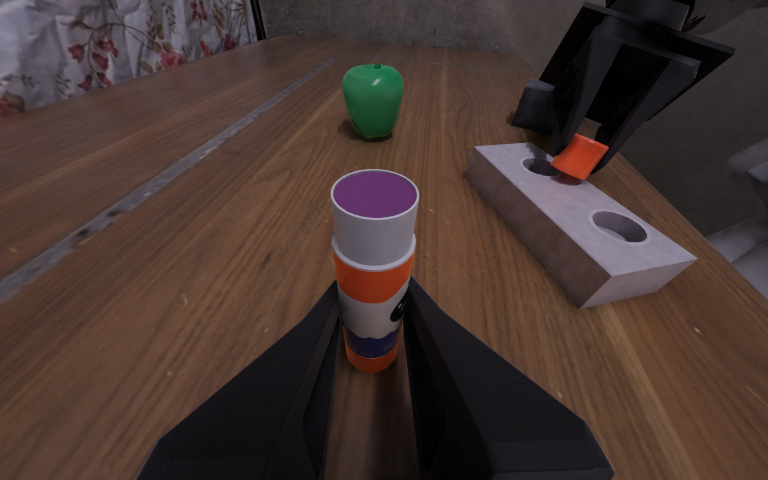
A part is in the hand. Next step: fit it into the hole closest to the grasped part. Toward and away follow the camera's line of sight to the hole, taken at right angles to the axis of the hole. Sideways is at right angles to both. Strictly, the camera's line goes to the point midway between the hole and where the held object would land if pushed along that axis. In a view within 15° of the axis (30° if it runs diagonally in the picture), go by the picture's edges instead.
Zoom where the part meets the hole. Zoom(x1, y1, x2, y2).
zoom(480, 90, 650, 260)
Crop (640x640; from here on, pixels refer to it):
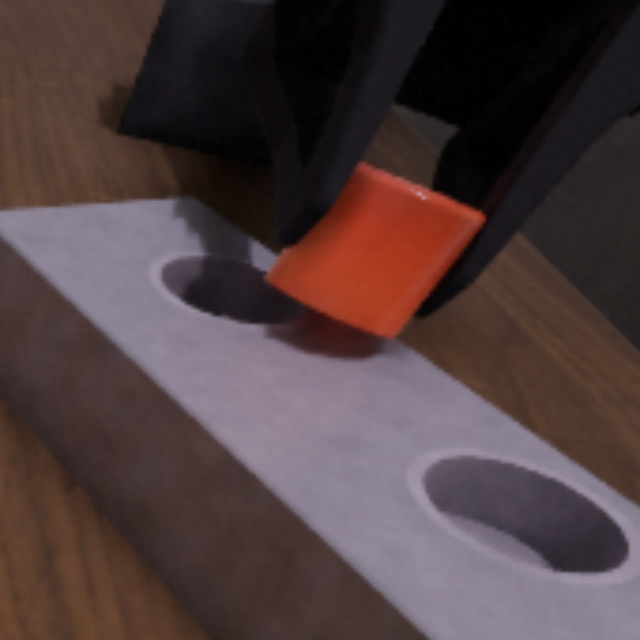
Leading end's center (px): (328, 306)
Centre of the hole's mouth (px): (231, 288)
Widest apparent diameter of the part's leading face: 143 px
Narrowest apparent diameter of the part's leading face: 17 px
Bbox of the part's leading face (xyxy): [264, 276, 394, 338]
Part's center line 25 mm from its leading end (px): (416, 188)
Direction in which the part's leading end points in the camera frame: [-0.31, 0.77, 0.55]
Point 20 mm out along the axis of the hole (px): (274, 202)
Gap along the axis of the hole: 5 mm
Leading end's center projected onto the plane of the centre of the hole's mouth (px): (315, 328)
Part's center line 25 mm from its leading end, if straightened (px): (396, 189)
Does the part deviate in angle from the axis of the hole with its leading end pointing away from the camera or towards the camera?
Towards
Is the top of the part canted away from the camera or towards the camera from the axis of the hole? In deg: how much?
Away, 16°
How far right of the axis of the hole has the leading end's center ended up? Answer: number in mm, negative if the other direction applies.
18
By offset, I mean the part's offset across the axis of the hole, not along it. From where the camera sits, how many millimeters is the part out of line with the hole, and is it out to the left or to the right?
18 mm, to the right
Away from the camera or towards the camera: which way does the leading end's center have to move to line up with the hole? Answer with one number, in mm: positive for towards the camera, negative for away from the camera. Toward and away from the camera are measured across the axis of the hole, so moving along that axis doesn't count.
-6
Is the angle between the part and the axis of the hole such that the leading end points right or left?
Left
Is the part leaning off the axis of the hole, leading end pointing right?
No
